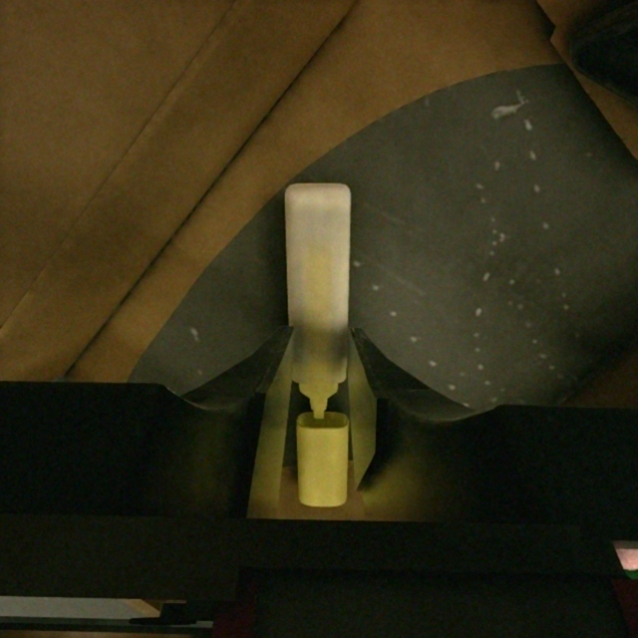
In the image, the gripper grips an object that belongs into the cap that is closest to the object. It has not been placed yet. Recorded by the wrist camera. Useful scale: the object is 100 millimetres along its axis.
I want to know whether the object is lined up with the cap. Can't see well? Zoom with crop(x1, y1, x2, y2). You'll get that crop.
crop(270, 340, 370, 440)
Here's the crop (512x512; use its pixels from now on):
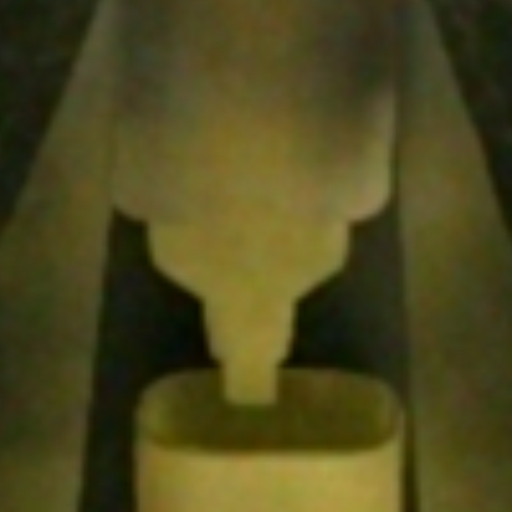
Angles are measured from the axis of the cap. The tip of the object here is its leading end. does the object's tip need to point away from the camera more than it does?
no
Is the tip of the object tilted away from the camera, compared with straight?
Yes
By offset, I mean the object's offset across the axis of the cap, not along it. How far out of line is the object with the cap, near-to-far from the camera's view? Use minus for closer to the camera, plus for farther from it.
-1.7 mm
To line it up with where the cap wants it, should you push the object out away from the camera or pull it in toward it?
Push out
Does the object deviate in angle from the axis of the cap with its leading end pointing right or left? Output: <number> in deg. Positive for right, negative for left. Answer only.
0
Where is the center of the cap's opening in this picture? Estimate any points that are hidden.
[269, 410]
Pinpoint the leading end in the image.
[249, 398]
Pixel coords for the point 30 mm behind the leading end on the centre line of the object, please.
[248, 102]
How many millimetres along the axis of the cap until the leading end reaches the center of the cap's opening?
2.2 mm
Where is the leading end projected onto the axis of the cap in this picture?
[269, 388]
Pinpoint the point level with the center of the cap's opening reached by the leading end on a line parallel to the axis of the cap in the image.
[249, 420]
